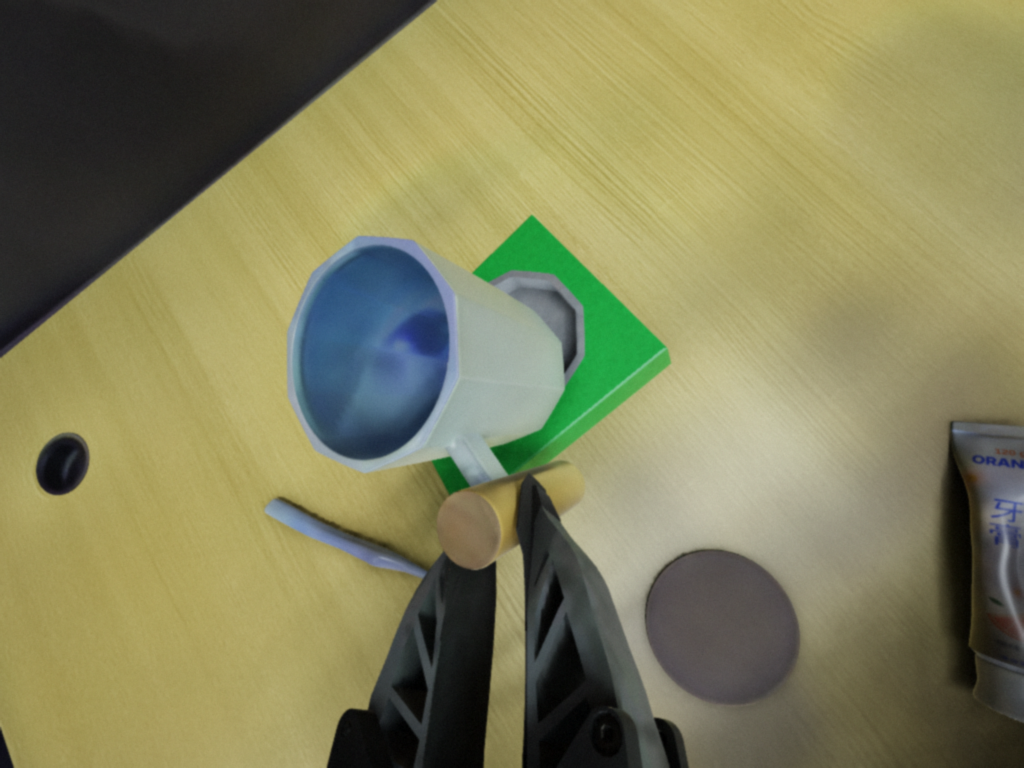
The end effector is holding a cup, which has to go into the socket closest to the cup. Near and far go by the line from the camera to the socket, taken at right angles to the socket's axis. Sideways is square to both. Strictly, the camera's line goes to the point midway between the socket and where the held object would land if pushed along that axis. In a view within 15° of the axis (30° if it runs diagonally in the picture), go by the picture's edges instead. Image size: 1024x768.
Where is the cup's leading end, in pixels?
(500, 373)

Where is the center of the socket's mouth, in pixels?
(509, 341)

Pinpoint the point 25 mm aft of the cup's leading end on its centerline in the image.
(478, 370)

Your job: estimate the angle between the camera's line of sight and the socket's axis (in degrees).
32.1

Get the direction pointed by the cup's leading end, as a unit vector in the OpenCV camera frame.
[0.44, 0.05, 0.89]

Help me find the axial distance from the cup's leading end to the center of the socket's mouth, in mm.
8.7

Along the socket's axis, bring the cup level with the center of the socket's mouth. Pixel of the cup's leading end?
(506, 377)

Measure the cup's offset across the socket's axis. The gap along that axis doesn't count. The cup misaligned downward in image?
Yes

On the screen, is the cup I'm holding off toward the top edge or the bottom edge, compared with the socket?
bottom

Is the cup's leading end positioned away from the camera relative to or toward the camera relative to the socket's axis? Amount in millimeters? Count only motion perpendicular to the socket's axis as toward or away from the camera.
11.7 mm toward

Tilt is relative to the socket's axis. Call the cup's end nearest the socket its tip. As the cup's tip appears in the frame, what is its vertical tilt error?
Tip tilted up

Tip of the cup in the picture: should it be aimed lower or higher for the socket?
lower

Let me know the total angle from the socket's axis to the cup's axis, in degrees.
9.9
